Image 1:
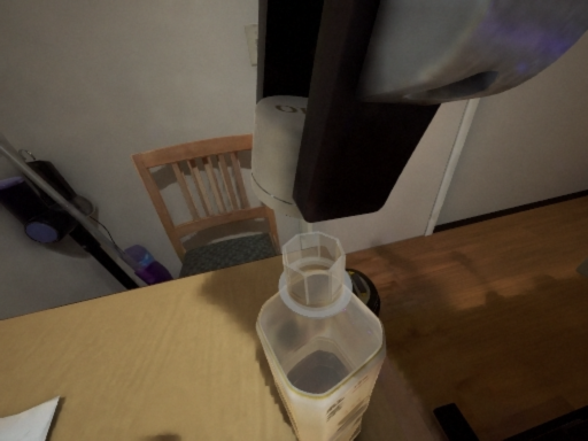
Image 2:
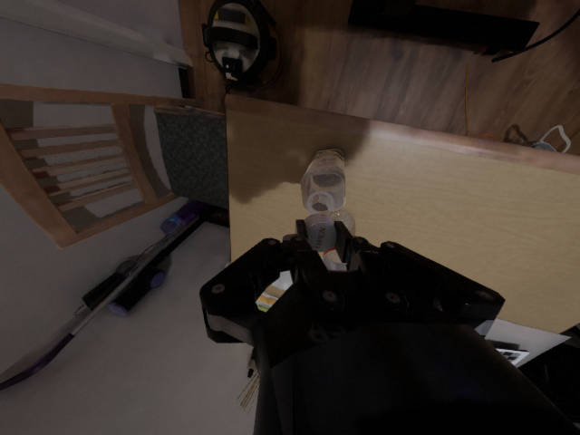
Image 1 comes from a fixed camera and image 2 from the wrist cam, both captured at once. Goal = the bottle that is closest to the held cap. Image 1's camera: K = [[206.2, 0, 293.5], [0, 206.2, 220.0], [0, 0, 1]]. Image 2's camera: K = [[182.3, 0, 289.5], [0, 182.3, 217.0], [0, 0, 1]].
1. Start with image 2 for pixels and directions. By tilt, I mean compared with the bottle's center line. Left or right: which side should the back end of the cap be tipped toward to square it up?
Left

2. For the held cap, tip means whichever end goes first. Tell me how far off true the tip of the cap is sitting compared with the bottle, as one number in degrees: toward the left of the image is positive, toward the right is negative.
12°

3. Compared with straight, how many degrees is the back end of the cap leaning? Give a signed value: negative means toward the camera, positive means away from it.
-11°

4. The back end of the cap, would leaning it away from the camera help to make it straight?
Yes

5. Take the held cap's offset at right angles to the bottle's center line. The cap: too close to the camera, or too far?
Too far

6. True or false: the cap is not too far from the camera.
False

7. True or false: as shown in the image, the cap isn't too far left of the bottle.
True
